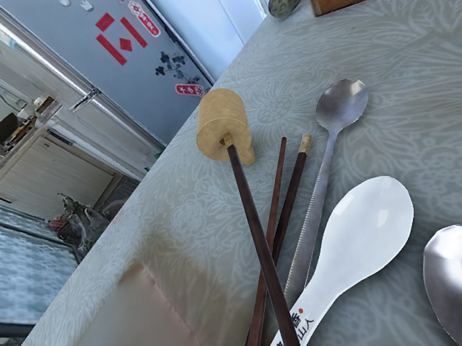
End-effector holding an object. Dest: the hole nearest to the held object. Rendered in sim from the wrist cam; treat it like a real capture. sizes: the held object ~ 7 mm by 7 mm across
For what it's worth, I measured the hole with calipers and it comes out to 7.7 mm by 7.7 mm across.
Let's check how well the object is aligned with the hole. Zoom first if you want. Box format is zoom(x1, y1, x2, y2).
zoom(180, 110, 280, 210)
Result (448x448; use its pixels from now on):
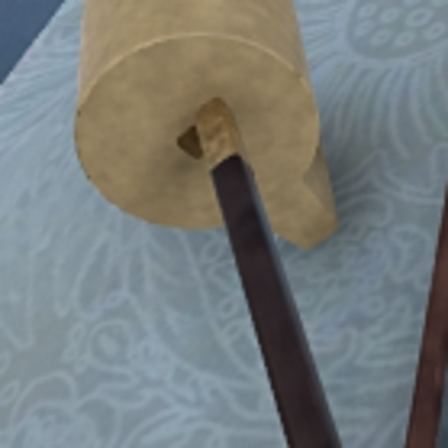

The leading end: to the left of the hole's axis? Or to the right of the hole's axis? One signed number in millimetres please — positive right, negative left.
+3.7

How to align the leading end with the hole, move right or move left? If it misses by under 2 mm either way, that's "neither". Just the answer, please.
left
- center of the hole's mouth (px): [198, 141]

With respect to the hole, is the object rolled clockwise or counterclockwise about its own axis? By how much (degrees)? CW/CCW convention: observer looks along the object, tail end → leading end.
Can't tell exactly from this view: somewhere between 14° clockwise and 16° counterclockwise. A closer look or another angle would help.
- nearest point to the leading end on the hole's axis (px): [198, 149]
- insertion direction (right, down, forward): [-0.07, -0.73, 0.68]
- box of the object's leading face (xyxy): [189, 91, 236, 134]
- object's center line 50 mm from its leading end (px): [260, 268]

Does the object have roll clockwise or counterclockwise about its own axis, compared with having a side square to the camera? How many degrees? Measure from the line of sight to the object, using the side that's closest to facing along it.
Unclear from this view: probably between 8° counterclockwise and 37° counterclockwise. I'd look again from closer, or from another side.
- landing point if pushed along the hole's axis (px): [212, 105]
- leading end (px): [213, 113]

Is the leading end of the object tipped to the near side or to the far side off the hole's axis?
far side
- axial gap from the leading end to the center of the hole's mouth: 2.5 mm
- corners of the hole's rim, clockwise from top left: [172, 142], [198, 120], [223, 141], [197, 161]

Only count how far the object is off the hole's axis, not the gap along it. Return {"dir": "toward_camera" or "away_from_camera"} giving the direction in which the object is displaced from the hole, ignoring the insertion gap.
{"dir": "toward_camera"}

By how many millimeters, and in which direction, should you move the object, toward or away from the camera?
8.9 mm away from the camera

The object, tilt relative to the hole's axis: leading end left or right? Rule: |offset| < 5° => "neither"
left

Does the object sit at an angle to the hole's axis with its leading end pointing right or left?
left
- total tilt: 8°
